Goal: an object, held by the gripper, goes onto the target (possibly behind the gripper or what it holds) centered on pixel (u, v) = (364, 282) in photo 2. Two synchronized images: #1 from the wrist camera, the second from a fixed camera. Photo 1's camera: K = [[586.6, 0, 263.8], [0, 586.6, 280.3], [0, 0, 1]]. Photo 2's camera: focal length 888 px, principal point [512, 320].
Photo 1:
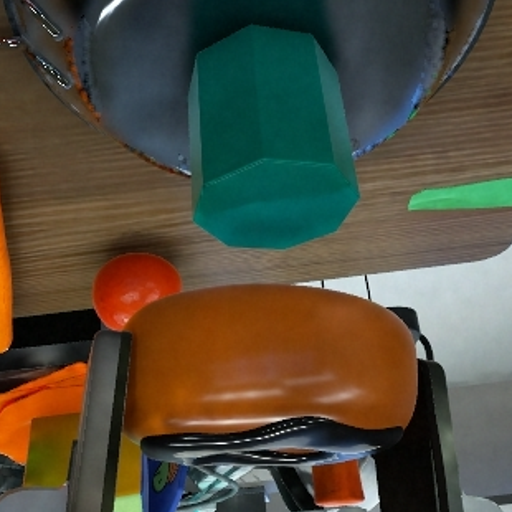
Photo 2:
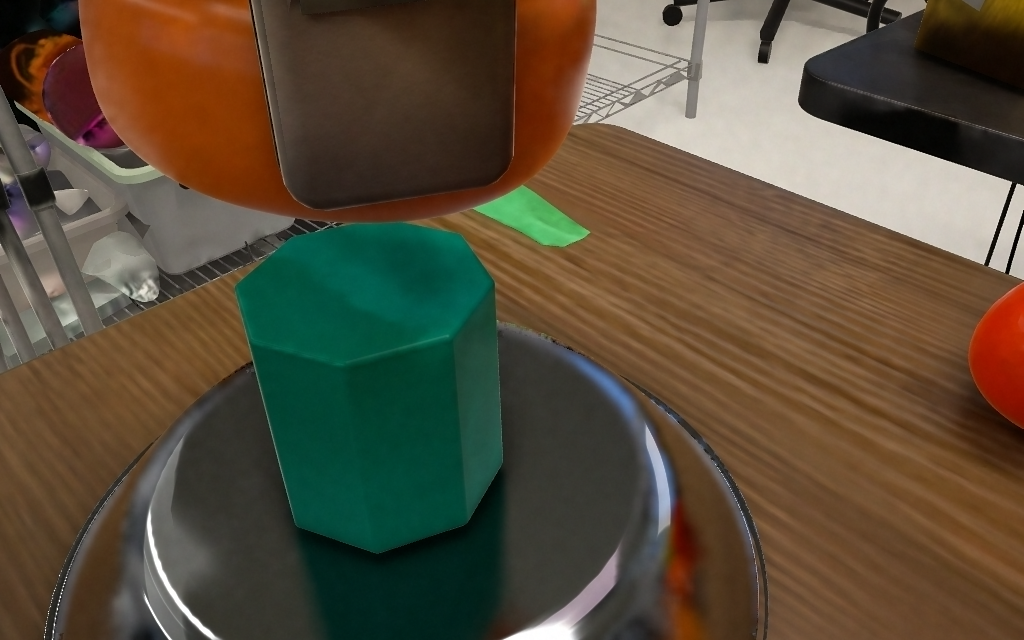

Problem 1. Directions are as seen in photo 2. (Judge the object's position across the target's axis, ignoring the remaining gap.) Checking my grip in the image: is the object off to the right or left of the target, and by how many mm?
Right, 1 mm
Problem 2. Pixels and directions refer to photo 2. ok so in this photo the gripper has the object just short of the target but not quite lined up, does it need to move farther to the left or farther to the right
farther to the left
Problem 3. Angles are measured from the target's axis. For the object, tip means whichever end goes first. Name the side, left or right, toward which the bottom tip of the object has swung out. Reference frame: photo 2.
left
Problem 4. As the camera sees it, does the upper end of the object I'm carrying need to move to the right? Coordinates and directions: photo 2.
No
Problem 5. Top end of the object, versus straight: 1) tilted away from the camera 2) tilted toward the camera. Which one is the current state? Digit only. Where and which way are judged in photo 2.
2
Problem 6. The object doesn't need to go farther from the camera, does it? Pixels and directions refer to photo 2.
Yes, it does.
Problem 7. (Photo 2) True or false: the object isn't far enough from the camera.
True
